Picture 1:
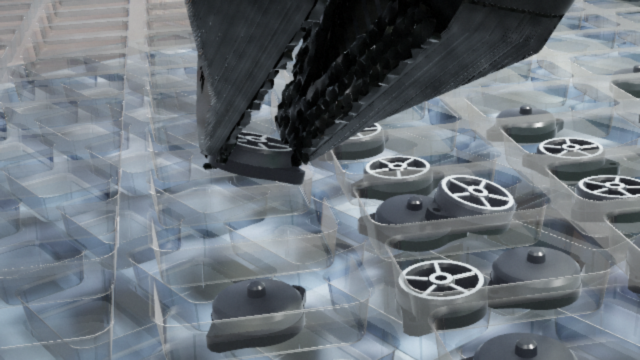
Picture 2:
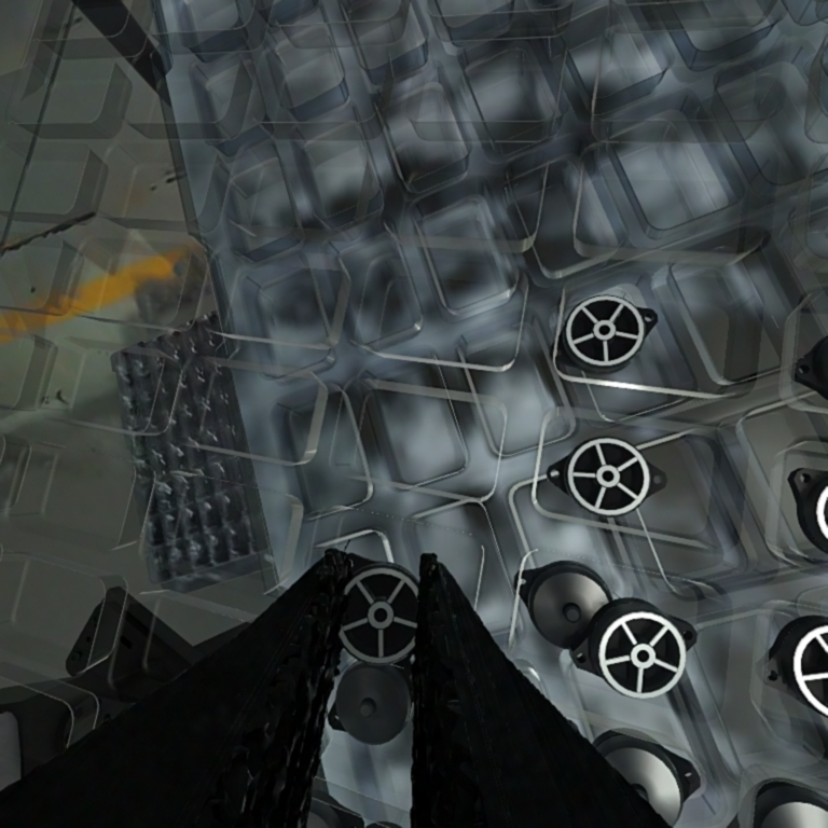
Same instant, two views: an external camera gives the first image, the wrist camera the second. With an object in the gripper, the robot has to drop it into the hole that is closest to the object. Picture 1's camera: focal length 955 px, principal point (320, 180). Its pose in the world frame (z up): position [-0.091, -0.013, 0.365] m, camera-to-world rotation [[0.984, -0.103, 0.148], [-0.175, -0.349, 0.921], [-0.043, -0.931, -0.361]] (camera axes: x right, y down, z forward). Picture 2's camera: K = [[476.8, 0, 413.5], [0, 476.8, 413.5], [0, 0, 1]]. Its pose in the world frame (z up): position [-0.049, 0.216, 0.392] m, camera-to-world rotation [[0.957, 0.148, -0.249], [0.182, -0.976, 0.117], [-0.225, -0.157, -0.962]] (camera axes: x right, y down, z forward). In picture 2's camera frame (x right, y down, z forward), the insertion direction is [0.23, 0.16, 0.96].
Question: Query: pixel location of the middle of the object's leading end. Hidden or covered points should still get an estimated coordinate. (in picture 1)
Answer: (250, 167)
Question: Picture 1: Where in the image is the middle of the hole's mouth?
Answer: (242, 217)
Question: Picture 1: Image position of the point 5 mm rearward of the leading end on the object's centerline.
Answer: (254, 146)
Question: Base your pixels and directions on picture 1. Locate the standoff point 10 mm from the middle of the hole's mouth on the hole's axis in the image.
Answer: (238, 177)
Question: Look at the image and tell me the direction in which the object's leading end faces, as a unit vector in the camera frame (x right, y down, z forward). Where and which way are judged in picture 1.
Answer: [-0.20, 0.96, 0.21]
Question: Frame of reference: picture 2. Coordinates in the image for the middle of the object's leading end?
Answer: (381, 608)
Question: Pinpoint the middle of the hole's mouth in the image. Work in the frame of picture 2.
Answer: (391, 573)
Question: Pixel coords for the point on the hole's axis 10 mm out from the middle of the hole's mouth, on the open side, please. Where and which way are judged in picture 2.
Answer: (379, 581)
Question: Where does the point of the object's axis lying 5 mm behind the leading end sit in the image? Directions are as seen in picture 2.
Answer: (380, 613)
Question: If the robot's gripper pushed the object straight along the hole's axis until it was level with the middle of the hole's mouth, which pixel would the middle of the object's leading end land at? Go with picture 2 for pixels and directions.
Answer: (397, 595)
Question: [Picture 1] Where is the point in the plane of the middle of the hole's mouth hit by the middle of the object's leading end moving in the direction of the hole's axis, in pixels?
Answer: (254, 223)
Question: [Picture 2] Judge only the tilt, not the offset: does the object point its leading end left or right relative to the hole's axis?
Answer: Left
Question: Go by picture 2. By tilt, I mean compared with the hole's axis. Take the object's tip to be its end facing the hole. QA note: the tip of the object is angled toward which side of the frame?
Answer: Left
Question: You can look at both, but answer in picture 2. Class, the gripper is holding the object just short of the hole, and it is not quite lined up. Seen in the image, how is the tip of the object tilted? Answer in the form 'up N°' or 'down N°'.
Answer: down 3.1°
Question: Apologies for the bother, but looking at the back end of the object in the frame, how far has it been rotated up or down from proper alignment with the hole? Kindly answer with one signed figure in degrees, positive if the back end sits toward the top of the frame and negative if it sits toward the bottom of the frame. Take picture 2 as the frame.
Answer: +3.1°
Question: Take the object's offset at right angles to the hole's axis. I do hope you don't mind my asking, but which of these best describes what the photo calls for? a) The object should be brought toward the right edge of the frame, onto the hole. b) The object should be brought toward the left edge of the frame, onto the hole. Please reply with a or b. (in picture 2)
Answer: b
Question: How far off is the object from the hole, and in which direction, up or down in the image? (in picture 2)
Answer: 4.8 mm down
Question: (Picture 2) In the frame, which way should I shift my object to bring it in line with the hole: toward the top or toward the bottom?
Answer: top
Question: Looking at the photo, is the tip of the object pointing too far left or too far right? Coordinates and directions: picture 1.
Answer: It's pointing too far left.
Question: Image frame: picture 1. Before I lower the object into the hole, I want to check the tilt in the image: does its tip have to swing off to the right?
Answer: Yes
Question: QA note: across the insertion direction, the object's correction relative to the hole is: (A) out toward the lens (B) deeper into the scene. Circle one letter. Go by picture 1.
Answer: B
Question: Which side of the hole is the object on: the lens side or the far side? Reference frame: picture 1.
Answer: the lens side
